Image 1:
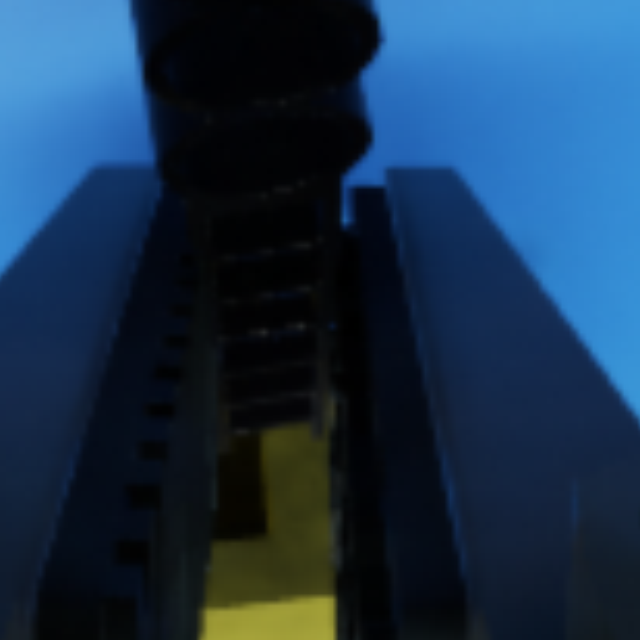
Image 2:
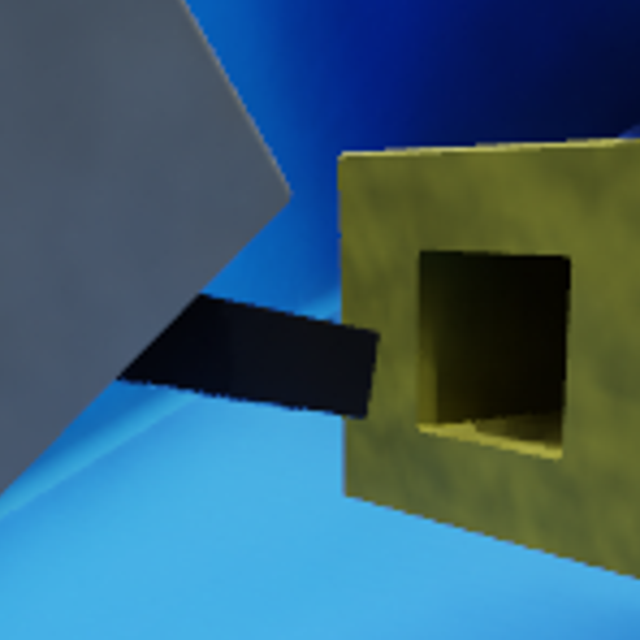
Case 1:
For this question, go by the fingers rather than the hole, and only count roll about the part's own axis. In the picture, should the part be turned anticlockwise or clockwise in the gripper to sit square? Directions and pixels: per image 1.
clockwise
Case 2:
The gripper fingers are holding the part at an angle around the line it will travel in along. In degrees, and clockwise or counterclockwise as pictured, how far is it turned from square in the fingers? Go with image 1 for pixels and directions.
10 degrees, counterclockwise
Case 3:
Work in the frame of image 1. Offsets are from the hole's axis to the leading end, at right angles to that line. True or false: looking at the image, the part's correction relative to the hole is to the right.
False
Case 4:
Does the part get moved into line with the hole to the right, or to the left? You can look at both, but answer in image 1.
left
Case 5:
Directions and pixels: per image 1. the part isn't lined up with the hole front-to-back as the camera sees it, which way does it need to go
forward, toward the camera
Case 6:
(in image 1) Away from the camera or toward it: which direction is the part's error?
Away from the camera.
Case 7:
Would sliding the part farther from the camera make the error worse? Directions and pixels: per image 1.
Yes
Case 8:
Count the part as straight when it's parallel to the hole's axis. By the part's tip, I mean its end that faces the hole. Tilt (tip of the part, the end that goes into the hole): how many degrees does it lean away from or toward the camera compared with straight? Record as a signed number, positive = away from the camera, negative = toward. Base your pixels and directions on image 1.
13°
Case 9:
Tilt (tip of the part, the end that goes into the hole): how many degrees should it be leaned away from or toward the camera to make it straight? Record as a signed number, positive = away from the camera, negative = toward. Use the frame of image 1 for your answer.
-13°
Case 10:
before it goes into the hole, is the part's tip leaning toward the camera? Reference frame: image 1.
no
